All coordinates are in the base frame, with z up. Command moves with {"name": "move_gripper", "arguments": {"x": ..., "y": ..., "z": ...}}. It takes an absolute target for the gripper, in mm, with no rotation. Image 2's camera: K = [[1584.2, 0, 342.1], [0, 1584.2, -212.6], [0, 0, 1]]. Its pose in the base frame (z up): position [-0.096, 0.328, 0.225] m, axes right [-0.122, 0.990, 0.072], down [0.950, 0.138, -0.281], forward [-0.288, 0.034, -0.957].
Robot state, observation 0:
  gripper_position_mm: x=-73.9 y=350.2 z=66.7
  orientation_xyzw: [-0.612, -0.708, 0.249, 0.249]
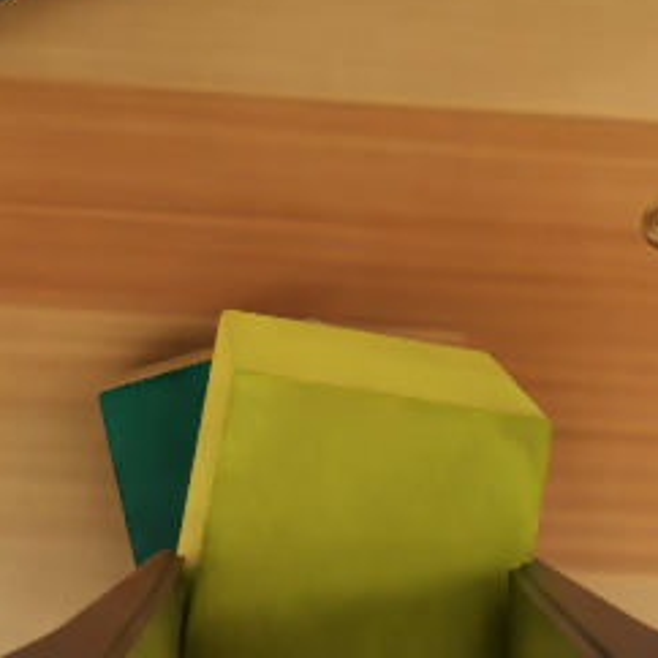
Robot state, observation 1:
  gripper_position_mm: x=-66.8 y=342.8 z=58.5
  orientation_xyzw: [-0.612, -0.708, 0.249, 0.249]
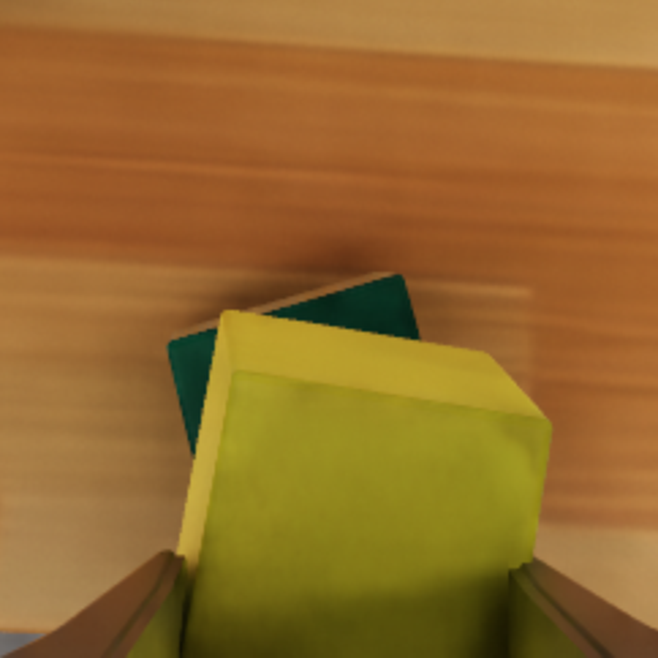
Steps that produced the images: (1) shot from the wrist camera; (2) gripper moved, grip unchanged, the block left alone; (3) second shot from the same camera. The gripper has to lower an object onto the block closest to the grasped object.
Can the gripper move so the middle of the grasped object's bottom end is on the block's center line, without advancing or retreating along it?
{"name": "move_gripper", "arguments": {"x": -68.9, "y": 341.8, "z": 58.5}}

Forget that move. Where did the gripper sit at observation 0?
x=-73.9 y=350.2 z=66.7

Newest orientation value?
[-0.612, -0.708, 0.249, 0.249]
